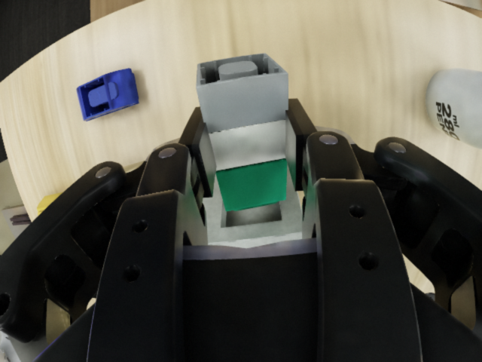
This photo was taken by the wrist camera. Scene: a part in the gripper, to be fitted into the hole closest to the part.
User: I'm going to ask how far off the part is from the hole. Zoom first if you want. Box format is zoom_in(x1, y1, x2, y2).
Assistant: zoom_in(120, 0, 380, 260)
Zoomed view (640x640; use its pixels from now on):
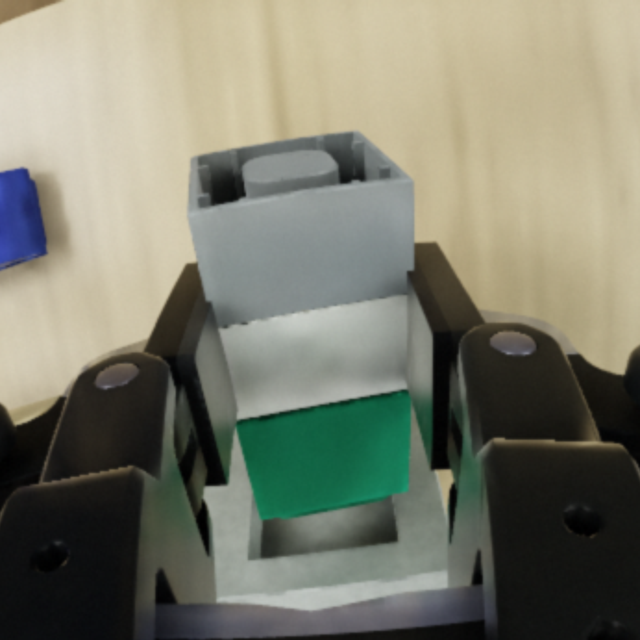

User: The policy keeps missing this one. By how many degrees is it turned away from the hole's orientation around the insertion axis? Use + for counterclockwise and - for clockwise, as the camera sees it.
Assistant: 9°

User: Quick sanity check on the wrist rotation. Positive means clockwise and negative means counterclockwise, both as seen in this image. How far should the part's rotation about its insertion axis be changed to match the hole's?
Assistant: 9°

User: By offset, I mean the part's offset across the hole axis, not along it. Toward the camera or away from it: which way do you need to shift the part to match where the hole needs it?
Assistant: Away

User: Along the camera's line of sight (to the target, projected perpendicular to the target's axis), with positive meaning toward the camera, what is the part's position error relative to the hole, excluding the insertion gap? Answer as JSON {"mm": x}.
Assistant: {"mm": 2.1}

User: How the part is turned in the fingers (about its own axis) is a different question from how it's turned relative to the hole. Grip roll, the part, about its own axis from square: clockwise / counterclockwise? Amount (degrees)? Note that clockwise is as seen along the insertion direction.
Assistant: 9° counterclockwise

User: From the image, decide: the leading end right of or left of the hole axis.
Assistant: Right

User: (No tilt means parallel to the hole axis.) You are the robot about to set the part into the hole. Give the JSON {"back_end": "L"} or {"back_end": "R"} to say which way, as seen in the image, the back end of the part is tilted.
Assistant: {"back_end": "R"}

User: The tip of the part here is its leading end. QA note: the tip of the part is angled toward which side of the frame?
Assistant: Left

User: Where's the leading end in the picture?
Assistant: (323,467)

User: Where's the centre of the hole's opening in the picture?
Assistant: (320,493)

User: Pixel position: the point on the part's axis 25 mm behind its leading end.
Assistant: (314,383)

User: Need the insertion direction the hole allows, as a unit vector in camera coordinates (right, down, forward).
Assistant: [0.20, 0.70, 0.69]

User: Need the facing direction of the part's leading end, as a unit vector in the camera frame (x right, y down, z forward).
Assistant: [0.11, 0.71, 0.70]

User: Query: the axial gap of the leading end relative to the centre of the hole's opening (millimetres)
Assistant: 10.9

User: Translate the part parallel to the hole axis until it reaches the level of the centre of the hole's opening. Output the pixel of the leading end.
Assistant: (331,497)

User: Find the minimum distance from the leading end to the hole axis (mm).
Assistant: 3.1
